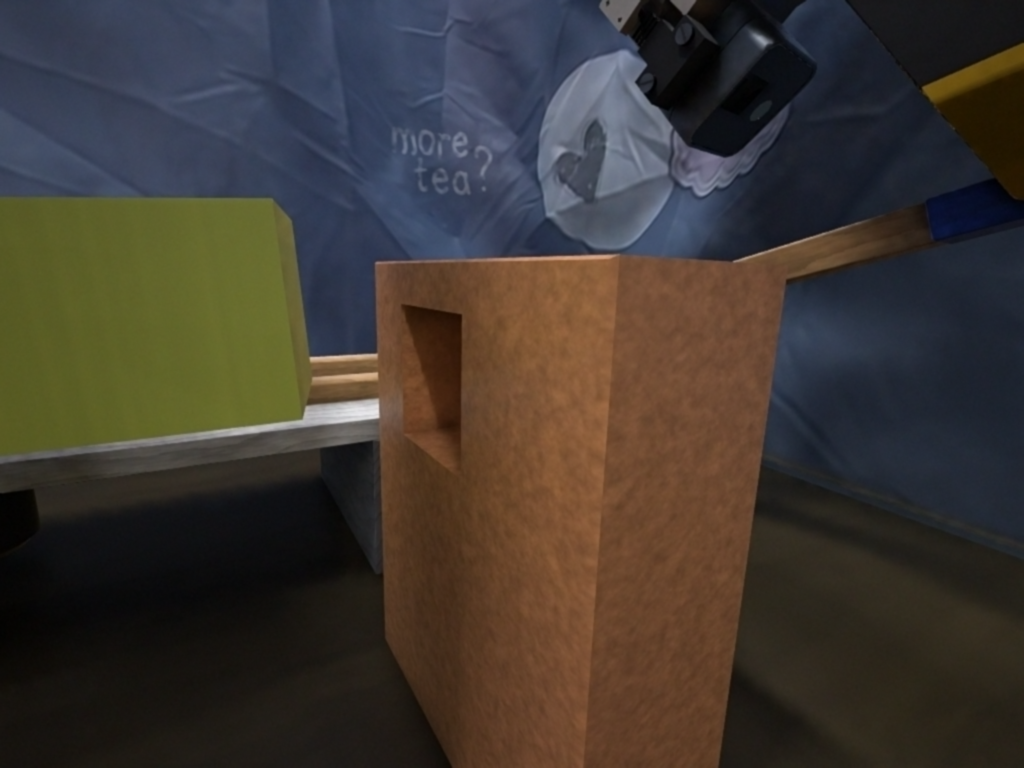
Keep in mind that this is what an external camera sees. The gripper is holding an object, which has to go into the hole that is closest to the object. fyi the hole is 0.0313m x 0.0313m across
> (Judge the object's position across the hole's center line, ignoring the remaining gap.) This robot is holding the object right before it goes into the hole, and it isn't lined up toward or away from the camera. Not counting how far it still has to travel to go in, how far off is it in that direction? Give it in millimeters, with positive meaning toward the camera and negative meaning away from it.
+11 mm

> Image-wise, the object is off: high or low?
High

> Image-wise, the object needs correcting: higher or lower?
Lower

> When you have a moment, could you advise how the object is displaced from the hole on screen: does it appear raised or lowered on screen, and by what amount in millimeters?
Raised, 15 mm

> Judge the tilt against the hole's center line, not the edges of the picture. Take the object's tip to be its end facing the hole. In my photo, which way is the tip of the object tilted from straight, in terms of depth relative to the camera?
Toward the camera

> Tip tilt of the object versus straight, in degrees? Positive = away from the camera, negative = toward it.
-14°

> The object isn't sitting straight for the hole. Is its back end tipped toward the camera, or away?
Away

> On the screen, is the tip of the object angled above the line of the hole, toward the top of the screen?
Yes

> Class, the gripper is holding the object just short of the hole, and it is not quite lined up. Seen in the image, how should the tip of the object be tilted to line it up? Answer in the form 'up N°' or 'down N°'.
down 2°
